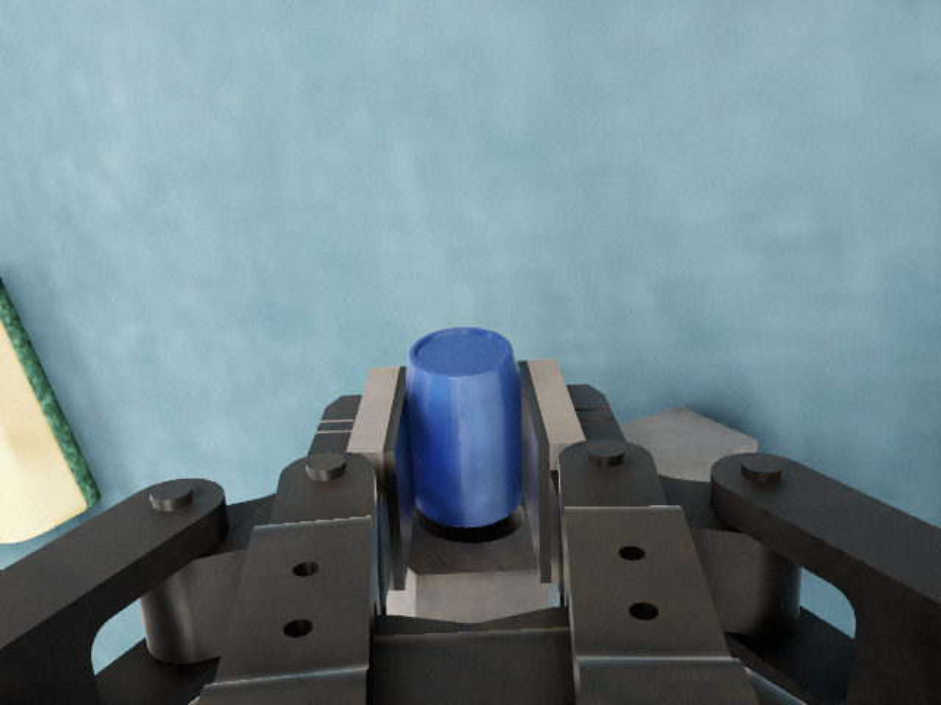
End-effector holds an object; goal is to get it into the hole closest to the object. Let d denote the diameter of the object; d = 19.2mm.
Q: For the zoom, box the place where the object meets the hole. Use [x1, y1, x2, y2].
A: [360, 340, 680, 660]
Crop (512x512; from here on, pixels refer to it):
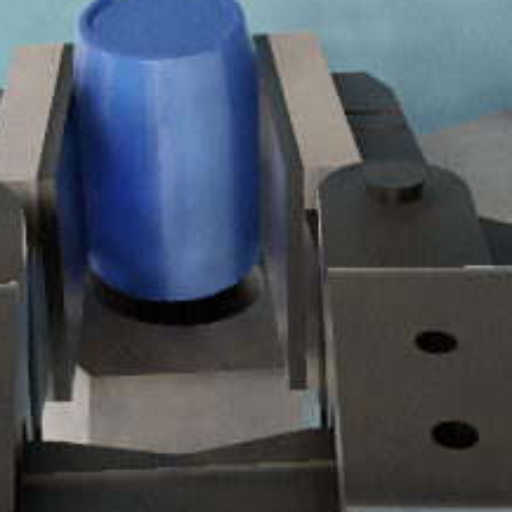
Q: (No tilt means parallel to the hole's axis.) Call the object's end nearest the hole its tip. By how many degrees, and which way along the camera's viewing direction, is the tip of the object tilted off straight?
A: 8.4° away from the camera
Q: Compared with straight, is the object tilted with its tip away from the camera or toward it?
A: It's tilted with its tip away from the camera.
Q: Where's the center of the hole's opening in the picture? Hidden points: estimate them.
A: x=174, y=277
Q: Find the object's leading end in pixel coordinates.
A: x=174, y=246
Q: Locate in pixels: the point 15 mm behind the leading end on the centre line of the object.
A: x=167, y=133
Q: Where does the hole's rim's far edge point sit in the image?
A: x=176, y=233
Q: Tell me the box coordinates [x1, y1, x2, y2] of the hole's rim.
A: [85, 233, 263, 326]
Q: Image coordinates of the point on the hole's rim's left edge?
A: x=85, y=274
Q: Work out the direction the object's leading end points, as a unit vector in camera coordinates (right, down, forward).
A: [0.05, 0.87, 0.48]
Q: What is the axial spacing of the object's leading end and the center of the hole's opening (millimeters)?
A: 4.0
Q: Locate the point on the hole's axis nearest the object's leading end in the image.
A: x=176, y=245
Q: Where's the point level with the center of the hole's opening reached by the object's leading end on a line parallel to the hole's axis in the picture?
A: x=173, y=278
